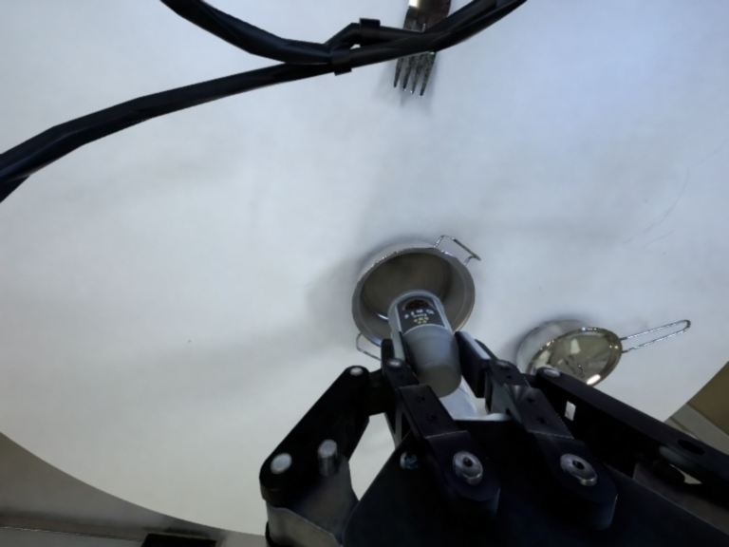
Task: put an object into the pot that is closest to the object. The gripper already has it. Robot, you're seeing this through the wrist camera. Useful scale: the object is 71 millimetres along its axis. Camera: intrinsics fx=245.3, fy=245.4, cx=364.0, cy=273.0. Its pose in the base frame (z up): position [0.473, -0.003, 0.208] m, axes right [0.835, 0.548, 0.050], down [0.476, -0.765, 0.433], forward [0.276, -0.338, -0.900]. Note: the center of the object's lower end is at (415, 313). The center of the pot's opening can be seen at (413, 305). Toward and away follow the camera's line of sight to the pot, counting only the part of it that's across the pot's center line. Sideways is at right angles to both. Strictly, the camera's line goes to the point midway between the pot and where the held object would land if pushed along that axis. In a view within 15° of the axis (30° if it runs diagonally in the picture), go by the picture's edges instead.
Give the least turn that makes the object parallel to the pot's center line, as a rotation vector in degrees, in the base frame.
[1, 5, 0]

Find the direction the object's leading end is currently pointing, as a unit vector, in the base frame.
[0.09, -0.01, -1.00]

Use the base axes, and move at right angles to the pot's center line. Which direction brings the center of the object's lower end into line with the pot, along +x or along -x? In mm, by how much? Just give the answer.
-x, 3.4 mm

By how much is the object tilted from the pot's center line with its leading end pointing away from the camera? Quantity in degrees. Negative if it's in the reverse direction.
5

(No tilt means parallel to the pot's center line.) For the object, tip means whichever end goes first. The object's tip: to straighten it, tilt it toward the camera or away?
Toward, by 5°.
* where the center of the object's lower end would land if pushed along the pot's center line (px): (414, 310)

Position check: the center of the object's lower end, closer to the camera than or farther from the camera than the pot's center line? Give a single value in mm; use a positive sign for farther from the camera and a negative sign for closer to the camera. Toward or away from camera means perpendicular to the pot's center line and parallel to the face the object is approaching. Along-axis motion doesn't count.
4.9
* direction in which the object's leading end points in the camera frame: [0.02, -0.38, 0.93]
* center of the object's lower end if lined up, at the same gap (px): (414, 308)
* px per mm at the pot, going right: 1.2

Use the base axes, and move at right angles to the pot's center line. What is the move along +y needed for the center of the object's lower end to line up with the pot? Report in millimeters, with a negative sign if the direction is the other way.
3.7
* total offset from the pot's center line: 5.0 mm
